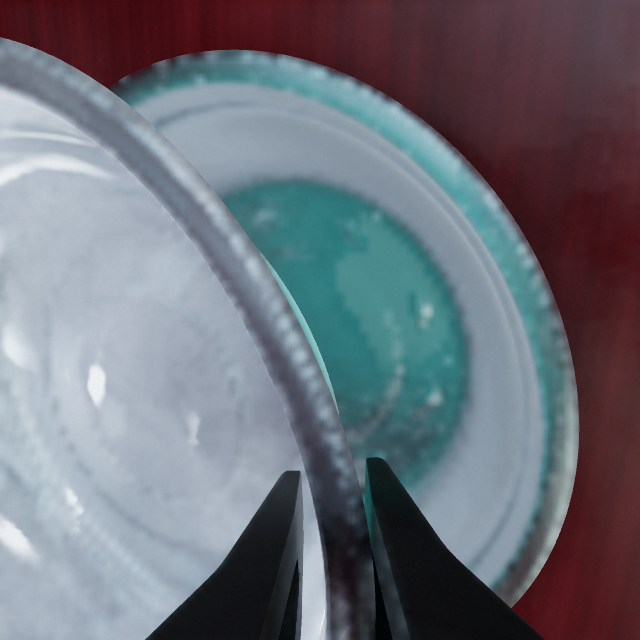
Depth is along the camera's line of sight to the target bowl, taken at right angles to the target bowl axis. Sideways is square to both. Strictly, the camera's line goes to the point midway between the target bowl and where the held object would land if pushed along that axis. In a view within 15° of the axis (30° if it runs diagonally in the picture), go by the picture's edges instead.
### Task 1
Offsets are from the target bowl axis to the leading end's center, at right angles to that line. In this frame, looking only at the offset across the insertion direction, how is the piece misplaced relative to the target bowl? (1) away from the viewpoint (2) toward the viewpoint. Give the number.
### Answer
1
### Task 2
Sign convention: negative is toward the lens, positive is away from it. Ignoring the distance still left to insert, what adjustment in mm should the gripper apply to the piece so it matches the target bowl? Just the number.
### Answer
-11
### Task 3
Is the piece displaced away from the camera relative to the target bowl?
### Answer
Yes
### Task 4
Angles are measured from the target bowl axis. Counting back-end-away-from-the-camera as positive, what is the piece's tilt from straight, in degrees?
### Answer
2 degrees
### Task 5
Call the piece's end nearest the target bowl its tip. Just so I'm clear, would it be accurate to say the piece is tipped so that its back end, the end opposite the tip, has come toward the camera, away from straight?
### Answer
No
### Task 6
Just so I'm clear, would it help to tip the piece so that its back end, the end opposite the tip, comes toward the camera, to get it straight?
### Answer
Yes
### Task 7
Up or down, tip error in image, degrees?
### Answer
Down 3°
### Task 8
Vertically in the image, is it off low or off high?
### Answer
High
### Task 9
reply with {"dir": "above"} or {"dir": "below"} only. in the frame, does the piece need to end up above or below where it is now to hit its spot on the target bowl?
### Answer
{"dir": "below"}
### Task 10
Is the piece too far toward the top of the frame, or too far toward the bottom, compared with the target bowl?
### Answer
Too far toward the top
